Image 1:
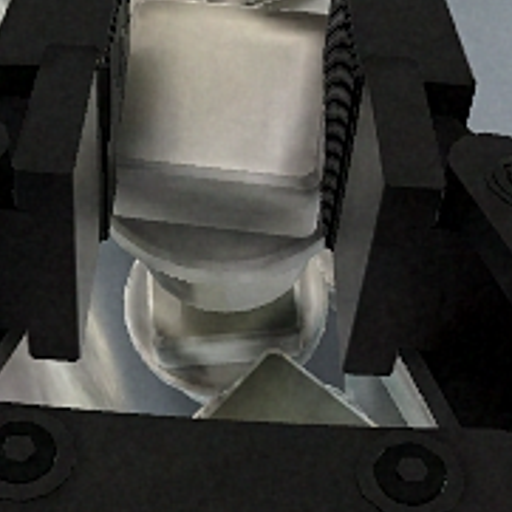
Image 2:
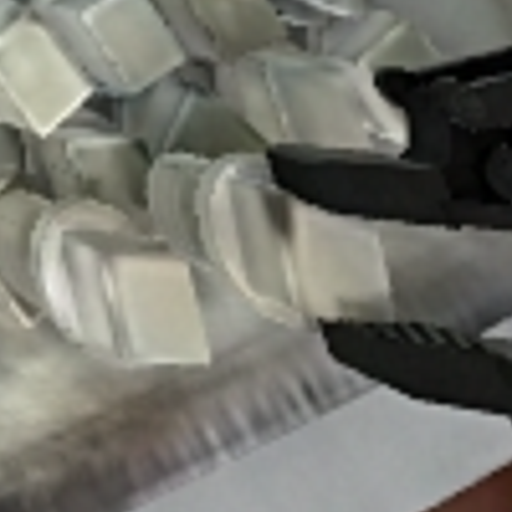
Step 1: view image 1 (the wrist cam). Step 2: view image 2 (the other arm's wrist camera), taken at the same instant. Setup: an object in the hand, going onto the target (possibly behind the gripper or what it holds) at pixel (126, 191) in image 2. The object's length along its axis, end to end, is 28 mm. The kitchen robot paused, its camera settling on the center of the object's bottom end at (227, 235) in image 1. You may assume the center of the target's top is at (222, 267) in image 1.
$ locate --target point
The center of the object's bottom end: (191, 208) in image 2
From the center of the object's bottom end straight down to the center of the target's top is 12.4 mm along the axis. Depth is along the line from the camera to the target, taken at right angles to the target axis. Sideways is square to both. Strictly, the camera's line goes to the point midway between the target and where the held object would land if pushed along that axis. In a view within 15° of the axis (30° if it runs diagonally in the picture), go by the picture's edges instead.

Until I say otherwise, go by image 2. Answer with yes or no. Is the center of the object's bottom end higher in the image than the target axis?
Yes
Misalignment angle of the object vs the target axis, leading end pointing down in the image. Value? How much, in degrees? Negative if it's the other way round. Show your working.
Leading end at (191, 208)
20 mm back along its center line: (291, 245)
If it were straight, that would be at (292, 248)
The difference has a component of 2.9 px up in the image
At about 5.99 px/mm, that's 2.9 / 5.99 = 0.5 mm
Its tail end leans asin(0.5 / 20) = 1° that way, so its leading end points down in the image
Answer: 1
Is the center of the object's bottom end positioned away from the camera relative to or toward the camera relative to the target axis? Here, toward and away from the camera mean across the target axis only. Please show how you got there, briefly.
Image 2: leading end at (191, 208), target at (126, 191)
Image 1: leading end at (227, 235), target at (222, 267)
Let g be the gap along the axis, d the offset away from image 2's camera, and s the offset downward in image 2
s ≈ -1.7 mm
In image 2 it looks 9.6 mm out along the axis: 0.67 g + 0.74 d = 9.6
In image 1 it looks 3.5 mm out along the axis: 0.44 g - 0.82 d + 0.37 s = 3.5
Solving: g = 12.5 mm, d = 1.7 mm
Answer: Away
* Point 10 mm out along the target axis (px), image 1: (218, 228)
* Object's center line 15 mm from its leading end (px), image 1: (225, 163)
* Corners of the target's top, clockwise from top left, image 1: (145, 208), (289, 196), (304, 329), (150, 342)
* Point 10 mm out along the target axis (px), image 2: (171, 209)
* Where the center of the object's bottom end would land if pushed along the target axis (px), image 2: (134, 185)
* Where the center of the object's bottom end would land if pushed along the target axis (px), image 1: (231, 283)
